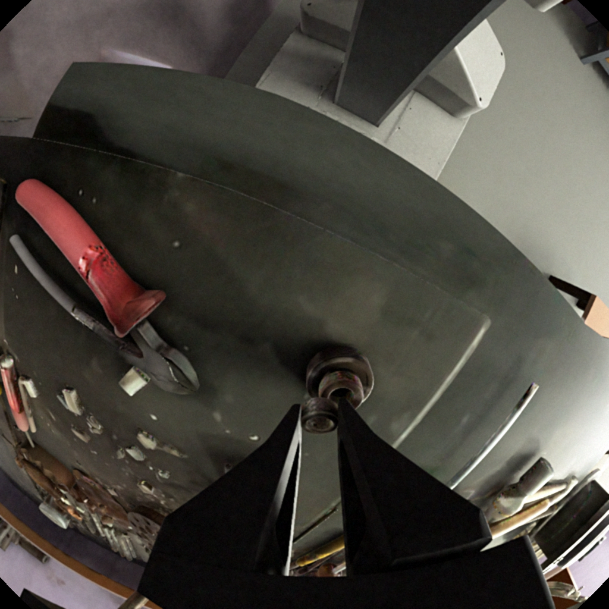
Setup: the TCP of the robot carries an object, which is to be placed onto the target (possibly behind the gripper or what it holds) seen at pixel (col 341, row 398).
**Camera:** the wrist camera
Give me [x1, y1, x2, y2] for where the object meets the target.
[240, 320, 400, 480]
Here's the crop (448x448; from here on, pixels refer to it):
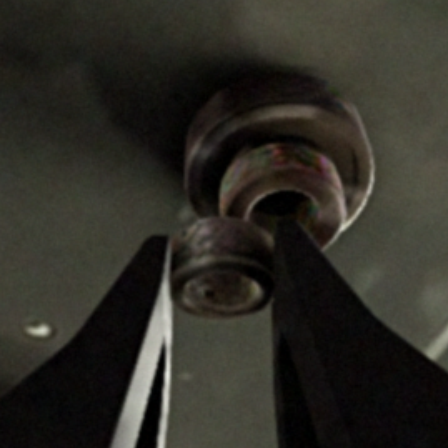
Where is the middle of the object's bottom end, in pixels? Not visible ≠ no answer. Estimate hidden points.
[221, 246]
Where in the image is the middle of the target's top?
[284, 220]
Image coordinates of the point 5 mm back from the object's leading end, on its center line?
[221, 273]
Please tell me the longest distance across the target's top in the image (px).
126
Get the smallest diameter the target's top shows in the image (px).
94
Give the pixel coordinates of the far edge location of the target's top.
[286, 266]
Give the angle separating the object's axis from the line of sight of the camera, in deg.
53
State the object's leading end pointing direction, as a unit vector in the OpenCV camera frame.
[0.04, -0.53, 0.85]
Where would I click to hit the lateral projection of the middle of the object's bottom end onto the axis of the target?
[285, 229]
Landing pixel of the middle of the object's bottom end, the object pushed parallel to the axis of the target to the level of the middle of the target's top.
[221, 238]
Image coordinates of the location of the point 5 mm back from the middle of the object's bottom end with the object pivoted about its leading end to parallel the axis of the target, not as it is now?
[222, 268]
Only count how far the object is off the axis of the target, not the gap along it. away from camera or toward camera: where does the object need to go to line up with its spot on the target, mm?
toward camera, 2.3 mm
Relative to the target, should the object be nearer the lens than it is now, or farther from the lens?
Nearer
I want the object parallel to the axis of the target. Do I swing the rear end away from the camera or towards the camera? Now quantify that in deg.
11 degrees towards
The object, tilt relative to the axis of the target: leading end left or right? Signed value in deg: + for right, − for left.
2
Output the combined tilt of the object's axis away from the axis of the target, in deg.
12
